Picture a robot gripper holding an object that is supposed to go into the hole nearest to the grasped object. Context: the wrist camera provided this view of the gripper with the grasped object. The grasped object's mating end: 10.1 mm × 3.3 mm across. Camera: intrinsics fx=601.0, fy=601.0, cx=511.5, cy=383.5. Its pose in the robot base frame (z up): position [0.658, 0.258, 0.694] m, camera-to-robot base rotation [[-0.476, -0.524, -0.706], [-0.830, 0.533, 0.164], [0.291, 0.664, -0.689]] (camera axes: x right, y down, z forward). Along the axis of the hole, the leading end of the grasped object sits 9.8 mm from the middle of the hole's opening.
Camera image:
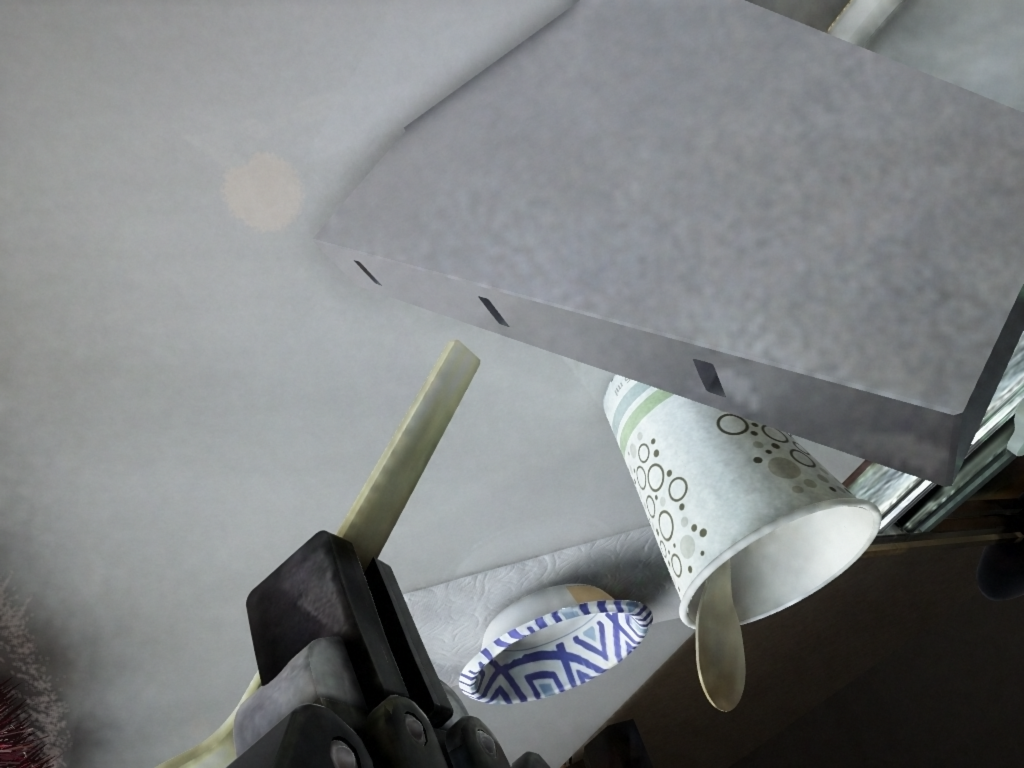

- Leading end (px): (465, 350)
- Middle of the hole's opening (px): (493, 311)
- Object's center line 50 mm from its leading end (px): (358, 542)
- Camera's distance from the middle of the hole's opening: 14.1 cm
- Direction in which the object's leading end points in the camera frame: [0.43, -0.83, 0.36]
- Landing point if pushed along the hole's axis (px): (488, 318)
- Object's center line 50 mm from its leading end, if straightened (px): (335, 527)
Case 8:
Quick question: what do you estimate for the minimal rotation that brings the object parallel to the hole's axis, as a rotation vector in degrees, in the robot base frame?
[-10, 0, 0]
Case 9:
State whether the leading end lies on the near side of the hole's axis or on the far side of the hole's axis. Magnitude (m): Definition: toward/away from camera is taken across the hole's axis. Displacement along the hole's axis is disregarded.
Far side, 0.0067 m
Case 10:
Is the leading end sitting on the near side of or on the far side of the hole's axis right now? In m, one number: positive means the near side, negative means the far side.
-0.0067
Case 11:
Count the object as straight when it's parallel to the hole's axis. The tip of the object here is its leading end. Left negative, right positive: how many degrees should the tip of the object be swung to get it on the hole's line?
7°
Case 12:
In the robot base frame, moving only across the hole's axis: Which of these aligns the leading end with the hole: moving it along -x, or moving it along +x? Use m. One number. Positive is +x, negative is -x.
0.0044
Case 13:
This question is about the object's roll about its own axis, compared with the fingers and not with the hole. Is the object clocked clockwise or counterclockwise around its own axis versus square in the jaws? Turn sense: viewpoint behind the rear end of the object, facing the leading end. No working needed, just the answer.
Counterclockwise
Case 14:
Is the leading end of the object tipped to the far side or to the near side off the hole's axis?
Far side
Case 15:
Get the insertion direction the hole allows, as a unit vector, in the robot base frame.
[-0.02, -0.85, -0.53]
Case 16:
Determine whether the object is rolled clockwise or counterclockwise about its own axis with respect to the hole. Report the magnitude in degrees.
Counterclockwise, 11°
